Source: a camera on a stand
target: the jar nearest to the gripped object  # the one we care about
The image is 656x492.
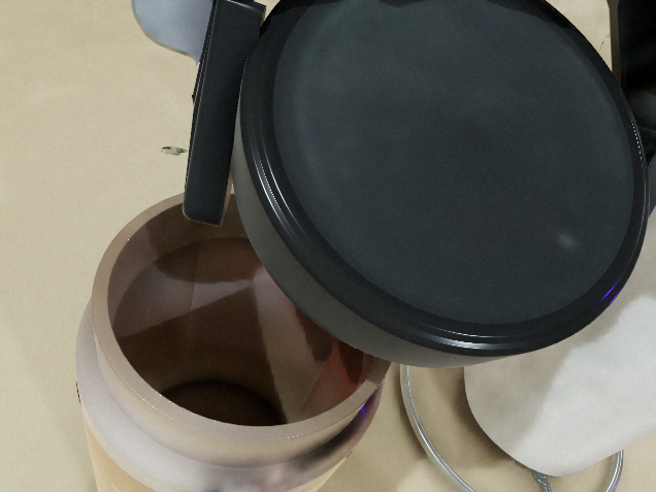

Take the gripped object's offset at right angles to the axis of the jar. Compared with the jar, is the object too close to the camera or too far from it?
Too far
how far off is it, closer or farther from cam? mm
farther, 16 mm
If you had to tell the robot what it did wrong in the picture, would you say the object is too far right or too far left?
I'd say it's too far right.
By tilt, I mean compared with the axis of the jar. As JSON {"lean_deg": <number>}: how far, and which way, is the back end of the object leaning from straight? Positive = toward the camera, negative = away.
{"lean_deg": 21}
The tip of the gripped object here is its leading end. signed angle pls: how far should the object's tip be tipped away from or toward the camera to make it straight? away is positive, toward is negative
-21°
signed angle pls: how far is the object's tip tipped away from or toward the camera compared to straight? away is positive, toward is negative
+21°
